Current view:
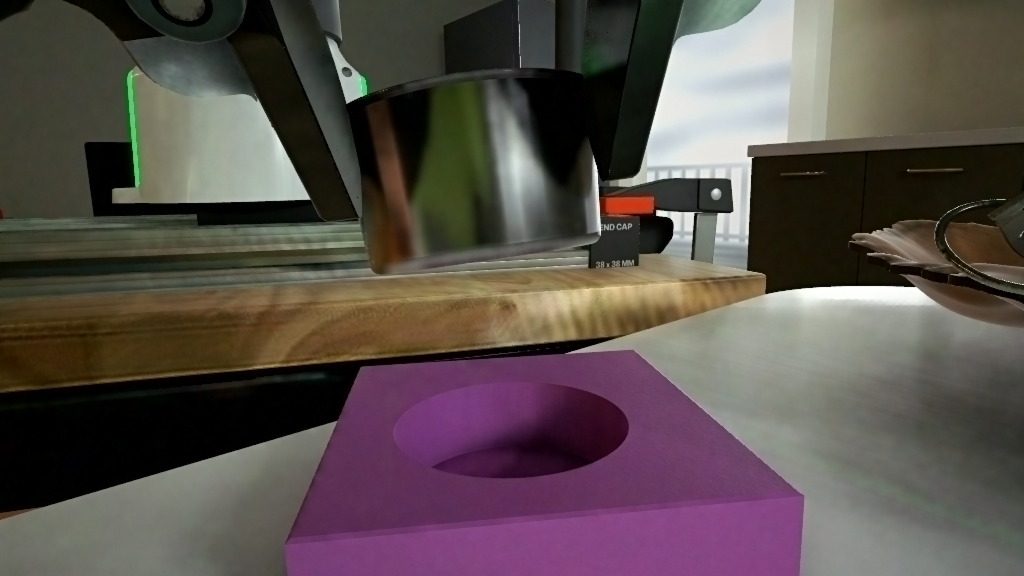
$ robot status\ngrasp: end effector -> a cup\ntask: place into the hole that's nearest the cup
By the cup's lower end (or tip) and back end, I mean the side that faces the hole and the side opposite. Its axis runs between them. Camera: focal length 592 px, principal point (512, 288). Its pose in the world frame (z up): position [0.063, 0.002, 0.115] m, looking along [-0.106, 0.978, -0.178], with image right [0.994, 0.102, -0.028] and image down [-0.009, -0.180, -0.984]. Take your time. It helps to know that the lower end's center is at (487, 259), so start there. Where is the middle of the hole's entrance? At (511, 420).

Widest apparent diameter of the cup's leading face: 231 px
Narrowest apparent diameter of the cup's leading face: 5 px
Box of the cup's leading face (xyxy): [372, 243, 601, 276]
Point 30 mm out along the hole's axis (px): (507, 290)
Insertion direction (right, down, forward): [0.03, 0.98, 0.18]
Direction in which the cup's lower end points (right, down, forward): [0.14, 0.99, 0.07]
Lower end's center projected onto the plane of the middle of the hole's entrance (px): (493, 425)
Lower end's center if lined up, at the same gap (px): (506, 257)
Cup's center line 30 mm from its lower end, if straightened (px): (482, 112)
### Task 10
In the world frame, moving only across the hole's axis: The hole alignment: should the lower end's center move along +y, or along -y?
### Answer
+y
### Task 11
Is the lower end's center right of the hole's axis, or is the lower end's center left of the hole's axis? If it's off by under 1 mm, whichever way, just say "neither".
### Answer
Left
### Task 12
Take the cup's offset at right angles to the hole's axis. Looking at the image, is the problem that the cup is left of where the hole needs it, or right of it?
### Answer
It's left of it.
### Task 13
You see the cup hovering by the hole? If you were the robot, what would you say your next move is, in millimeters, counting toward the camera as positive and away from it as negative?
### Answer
-2.4 mm
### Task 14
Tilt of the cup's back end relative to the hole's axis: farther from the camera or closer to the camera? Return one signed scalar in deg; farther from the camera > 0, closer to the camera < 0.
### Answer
6.4
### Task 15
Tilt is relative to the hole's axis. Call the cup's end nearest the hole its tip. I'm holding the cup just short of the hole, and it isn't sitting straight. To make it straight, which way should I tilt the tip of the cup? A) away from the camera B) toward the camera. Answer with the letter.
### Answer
A
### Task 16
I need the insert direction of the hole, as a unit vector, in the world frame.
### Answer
[0.00, 0.00, -1.00]
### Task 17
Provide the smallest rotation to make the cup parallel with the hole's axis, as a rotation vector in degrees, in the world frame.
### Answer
[5, 7, 0]
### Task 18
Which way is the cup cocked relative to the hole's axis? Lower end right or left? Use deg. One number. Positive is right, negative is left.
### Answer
6.5
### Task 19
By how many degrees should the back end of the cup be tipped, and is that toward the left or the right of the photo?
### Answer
6.5°, toward the right.
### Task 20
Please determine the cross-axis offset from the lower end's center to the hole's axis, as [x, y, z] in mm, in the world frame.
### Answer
[3.6, 2.9, 0.0]
